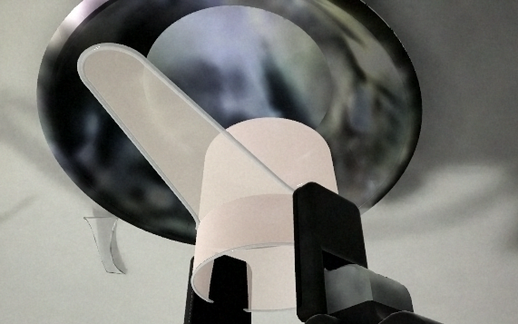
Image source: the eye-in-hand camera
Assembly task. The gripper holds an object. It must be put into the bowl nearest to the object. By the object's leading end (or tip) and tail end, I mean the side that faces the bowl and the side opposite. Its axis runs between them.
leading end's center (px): (268, 156)
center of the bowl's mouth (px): (235, 144)
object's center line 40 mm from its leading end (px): (272, 258)
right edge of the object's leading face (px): (327, 156)
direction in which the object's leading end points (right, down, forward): [-0.06, -0.81, 0.58]
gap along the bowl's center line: 4.5 mm
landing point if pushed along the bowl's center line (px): (268, 147)
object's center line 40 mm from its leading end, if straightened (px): (269, 250)
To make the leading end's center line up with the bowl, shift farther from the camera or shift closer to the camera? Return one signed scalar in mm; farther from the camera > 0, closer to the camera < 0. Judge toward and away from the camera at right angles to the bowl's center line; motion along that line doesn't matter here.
-1.4
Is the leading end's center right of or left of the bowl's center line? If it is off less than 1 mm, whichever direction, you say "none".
right
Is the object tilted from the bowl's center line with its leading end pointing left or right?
left
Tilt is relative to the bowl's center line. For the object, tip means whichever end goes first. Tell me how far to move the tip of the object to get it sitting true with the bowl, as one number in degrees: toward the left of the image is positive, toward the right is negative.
-2°
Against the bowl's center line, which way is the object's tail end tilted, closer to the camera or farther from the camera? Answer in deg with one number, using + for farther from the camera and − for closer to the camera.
+7
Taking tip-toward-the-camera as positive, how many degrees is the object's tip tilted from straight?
7 degrees
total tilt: 7°
